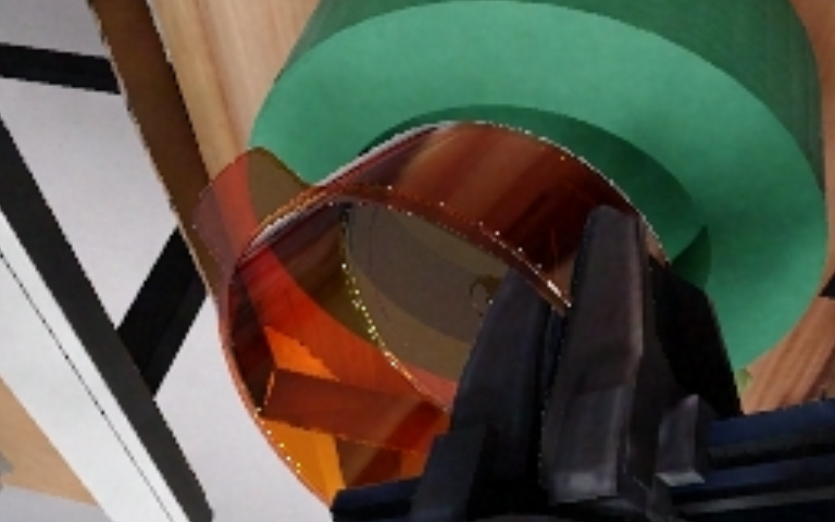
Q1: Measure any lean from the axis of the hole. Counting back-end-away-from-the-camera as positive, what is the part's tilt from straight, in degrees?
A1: -14.5 degrees
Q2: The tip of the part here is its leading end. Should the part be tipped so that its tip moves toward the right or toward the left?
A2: Its tip should move toward the left.
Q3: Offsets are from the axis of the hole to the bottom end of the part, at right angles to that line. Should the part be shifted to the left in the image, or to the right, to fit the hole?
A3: It should be shifted to the right.
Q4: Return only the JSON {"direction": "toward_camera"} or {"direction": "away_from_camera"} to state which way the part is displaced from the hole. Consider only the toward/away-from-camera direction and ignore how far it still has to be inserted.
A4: {"direction": "toward_camera"}
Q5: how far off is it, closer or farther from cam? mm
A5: closer, 2.5 mm
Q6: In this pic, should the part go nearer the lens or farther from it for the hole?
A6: Farther
